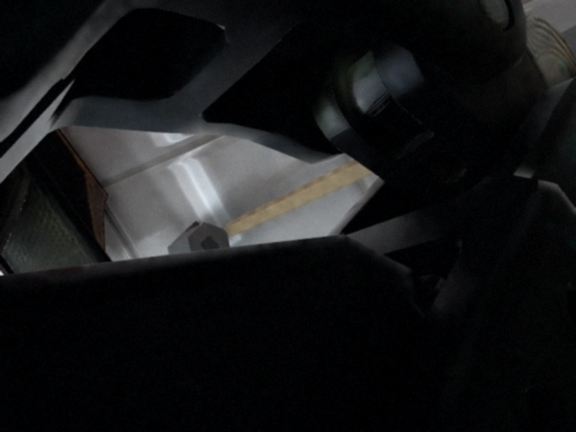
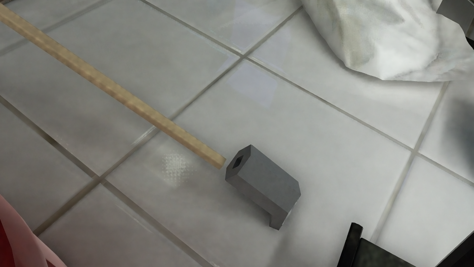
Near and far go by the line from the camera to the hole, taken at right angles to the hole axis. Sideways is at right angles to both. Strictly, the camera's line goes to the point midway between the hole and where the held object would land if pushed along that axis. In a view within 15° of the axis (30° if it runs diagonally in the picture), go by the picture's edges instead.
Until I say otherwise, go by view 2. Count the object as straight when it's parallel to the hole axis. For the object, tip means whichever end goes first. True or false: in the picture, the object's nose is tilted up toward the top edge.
True
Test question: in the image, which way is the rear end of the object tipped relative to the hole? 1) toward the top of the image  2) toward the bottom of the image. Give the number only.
2
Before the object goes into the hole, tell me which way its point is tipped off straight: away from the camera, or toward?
Toward
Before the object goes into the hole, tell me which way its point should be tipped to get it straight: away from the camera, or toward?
Away
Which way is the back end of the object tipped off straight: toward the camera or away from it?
The back end is tipped away from the camera.
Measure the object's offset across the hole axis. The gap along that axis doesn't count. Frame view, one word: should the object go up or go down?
up
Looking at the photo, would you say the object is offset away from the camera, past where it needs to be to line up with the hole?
Yes
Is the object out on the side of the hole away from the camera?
Yes
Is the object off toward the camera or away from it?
away
